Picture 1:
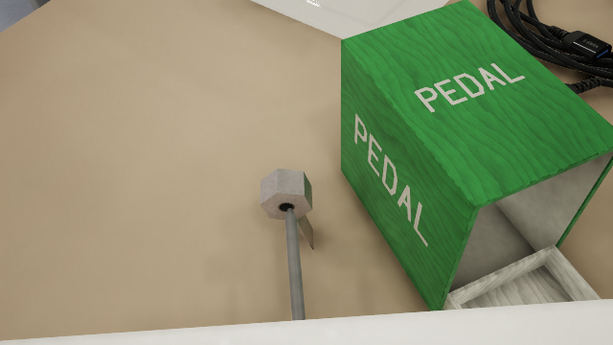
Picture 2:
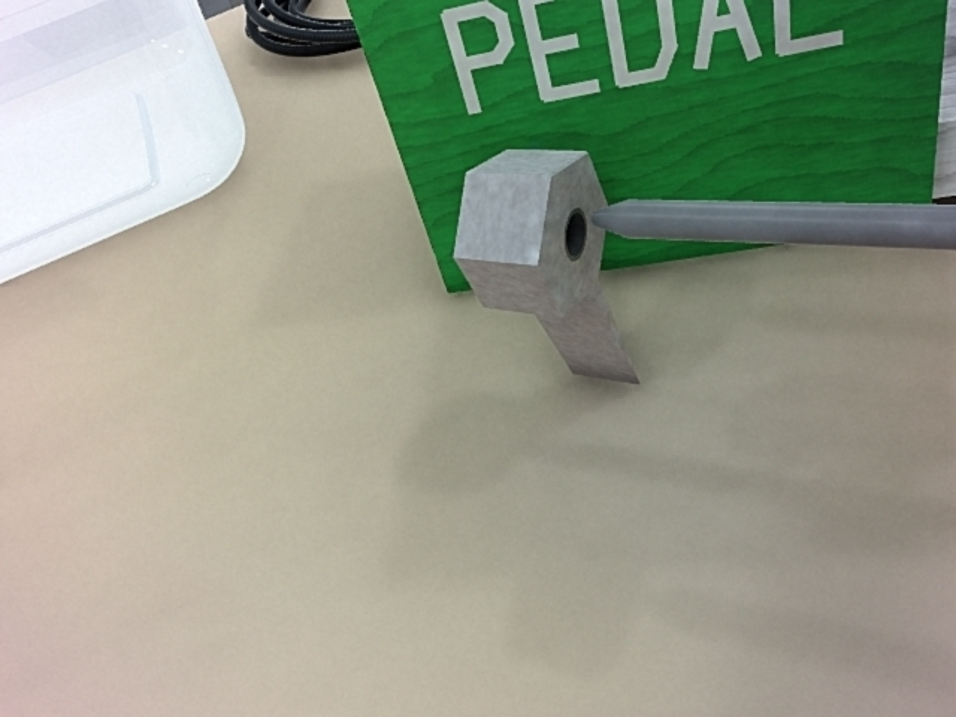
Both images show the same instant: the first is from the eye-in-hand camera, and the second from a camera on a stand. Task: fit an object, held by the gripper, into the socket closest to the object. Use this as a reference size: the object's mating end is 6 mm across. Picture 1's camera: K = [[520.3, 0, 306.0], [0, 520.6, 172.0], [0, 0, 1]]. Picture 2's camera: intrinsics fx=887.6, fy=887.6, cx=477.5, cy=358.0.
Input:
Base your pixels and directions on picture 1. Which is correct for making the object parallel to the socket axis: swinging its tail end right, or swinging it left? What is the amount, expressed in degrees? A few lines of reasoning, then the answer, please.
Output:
Leading end at (289, 208)
50 mm back along its center line: (297, 302)
If it were straight, that would be at (291, 302)
The difference has a component of 6.4 px right
At about 2.27 px/mm, that's 6.4 / 2.27 = 2.8 mm
Its tail end leans asin(2.8 / 50) = 3° that way, so its leading end points left
=> Left, 3°
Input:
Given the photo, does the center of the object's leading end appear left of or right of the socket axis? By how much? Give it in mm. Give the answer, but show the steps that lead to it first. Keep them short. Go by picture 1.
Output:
Leading end at (289, 208), socket at (286, 207)
Gap along the axis ≈ 2.6 mm
Pushed straight in, it lands at (289, 204)
Its miss has a component of 3.4 px right
Scale that way ≈ 1.98 px/mm
Offset = 3.4 / 1.98 = 1.7 mm
=> Right, 1.7 mm
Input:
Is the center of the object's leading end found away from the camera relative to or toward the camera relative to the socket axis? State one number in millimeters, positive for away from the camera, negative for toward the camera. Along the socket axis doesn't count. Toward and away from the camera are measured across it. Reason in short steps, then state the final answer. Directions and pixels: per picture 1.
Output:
Picture 1: leading end at (289, 208), socket at (286, 207)
Picture 2: leading end at (592, 217), socket at (575, 234)
Let g be the gap along the axis, d the offset away from picture 1's camera, and s the offset to the right in picture 1
s ≈ 1.7 mm
In picture 1 it looks 0.8 mm out along the axis: 0.82 g + 0.57 d = 0.8
In picture 2 it looks -2.9 mm across the axis (down is positive): 0.84 d - 0.54 s = -2.9
Solving: g = 2.6 mm, d = -2.4 mm
=> -2.4
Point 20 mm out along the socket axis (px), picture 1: (286, 241)
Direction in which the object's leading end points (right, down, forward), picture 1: [-0.09, -0.78, 0.62]
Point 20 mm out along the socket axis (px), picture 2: (696, 243)
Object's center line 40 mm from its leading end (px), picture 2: (862, 225)
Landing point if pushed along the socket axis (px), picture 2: (578, 216)
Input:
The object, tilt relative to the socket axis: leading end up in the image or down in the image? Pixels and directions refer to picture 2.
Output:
Down
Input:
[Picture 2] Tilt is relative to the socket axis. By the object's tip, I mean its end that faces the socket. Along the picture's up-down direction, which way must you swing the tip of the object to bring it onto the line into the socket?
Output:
Upward
